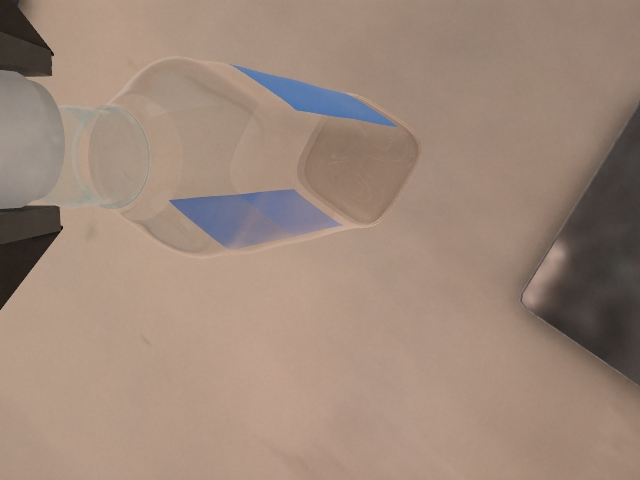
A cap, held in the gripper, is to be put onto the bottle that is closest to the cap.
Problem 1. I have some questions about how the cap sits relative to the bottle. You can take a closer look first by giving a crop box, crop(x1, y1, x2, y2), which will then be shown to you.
crop(0, 20, 250, 270)
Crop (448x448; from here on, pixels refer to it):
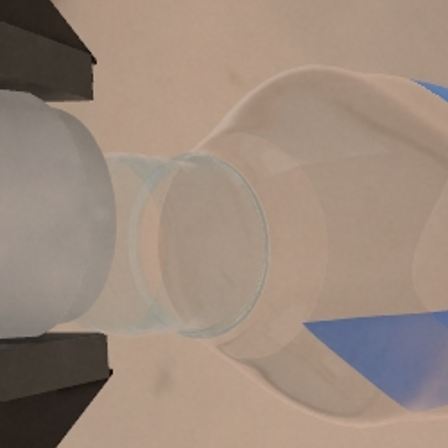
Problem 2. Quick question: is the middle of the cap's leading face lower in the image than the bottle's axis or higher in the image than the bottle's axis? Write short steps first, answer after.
Leading end at (55, 217), bottle at (112, 246)
Gap along the axis ≈ 9.4 mm
Pushed straight on, it lands at (112, 219)
Its miss has a component of 27.2 px toward the top of the picture
Scale that way ≈ 7.0 px/mm
Offset = 27.2 / 7.0 = 3.9 mm
So: Higher
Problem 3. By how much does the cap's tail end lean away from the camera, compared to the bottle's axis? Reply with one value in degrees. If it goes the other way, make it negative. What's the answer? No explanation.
8
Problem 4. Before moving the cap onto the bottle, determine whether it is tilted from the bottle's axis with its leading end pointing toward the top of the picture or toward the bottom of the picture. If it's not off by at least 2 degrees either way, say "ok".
ok
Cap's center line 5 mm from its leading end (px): (19, 215)
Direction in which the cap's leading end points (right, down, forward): [0.57, -0.10, 0.82]
